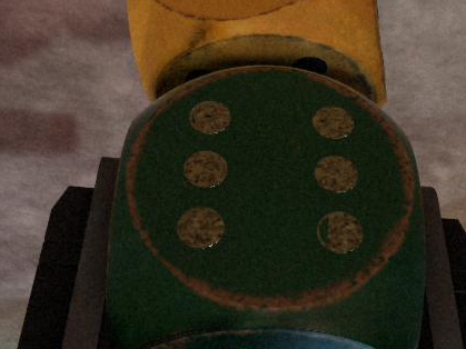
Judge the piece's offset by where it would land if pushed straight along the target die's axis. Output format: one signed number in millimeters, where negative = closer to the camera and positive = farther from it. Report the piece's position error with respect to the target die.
5.7
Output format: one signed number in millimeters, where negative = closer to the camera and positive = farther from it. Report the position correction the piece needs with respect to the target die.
-5.7
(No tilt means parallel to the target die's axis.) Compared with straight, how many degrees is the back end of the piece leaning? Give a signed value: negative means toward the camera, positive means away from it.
-5°
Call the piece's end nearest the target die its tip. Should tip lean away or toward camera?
toward
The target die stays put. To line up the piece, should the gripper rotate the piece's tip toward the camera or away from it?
Rotate the tip 5° toward the camera.
